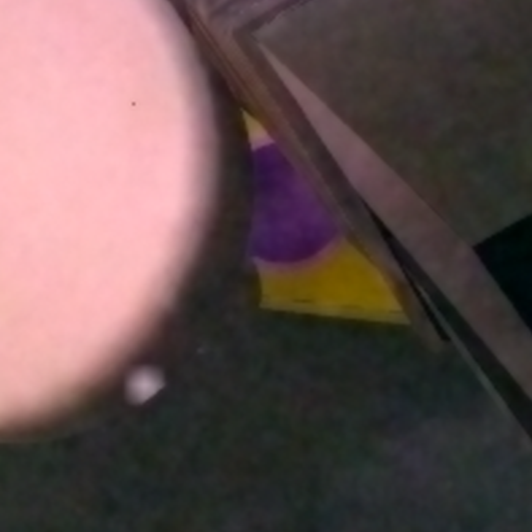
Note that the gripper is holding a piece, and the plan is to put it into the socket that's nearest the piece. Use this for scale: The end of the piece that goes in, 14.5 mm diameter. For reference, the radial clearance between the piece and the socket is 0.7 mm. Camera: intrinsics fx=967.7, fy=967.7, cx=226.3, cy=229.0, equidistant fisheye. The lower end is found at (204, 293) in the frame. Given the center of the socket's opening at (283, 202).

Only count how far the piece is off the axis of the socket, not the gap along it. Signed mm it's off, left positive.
8.9 mm

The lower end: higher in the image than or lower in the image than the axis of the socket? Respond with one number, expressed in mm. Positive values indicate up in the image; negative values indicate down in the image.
-12.7

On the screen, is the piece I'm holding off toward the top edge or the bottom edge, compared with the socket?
bottom

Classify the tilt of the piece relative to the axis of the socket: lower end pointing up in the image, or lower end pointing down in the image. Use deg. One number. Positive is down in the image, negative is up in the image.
+3.7

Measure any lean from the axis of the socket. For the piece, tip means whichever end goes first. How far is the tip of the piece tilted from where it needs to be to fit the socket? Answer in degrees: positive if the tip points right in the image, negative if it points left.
+10.6°

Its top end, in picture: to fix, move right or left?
right
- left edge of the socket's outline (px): (222, 202)
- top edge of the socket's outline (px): (282, 142)
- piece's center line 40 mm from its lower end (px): (57, 219)
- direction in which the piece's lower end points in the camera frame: [0.26, 0.20, 0.94]

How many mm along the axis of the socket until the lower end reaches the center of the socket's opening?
Can't tell exactly from nearly end-on: roughly 1 to 15 mm. A look from the side would help.
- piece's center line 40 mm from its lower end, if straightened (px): (150, 251)
